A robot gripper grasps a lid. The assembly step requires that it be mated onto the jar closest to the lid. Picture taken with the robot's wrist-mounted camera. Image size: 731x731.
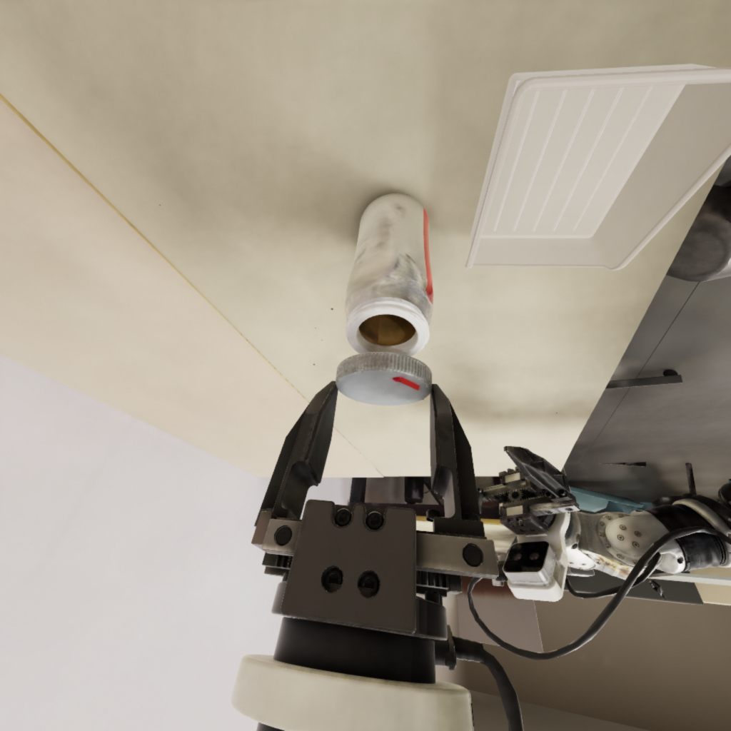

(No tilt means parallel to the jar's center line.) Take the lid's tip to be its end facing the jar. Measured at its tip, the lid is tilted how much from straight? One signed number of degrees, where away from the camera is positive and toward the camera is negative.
-9°
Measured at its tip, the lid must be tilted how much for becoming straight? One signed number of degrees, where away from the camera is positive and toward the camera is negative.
+9°
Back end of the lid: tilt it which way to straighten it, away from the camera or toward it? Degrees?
Toward the camera, 9°
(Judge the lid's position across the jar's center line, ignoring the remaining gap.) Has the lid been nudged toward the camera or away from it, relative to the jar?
Away from it
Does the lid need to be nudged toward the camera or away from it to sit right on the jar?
Toward it
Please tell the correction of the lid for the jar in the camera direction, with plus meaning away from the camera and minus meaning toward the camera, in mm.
-11.4 mm
